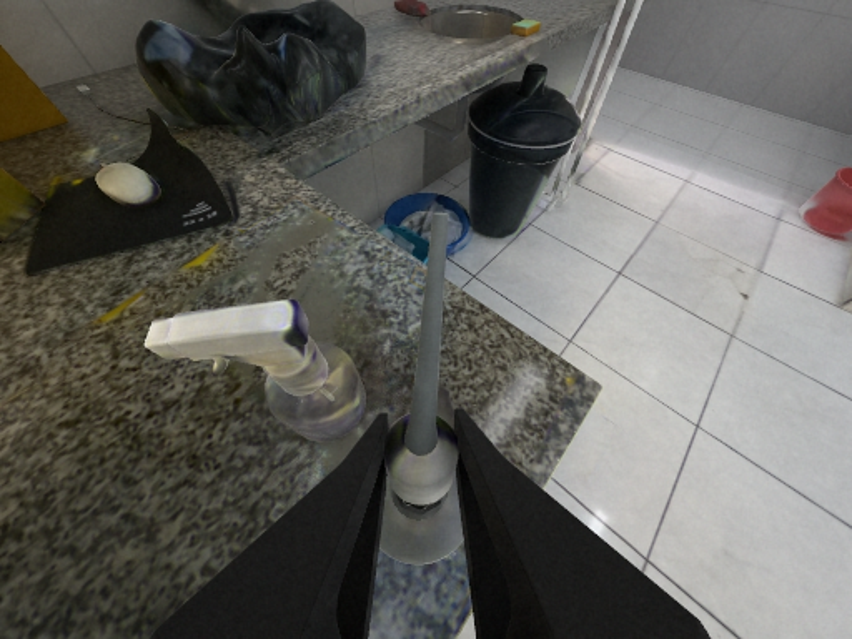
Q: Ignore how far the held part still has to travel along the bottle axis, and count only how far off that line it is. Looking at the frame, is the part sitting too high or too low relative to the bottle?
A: Too high
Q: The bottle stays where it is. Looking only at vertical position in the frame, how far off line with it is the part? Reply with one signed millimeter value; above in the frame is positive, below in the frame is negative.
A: +5 mm
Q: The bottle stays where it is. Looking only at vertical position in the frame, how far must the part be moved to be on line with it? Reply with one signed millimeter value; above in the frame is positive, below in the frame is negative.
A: -5 mm
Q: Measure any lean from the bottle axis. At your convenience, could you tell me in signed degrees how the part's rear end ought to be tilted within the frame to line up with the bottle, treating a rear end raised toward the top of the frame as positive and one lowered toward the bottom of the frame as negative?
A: -14.1°
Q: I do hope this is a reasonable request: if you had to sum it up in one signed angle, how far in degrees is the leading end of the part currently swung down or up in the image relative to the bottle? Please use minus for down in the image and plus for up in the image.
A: -14.1°
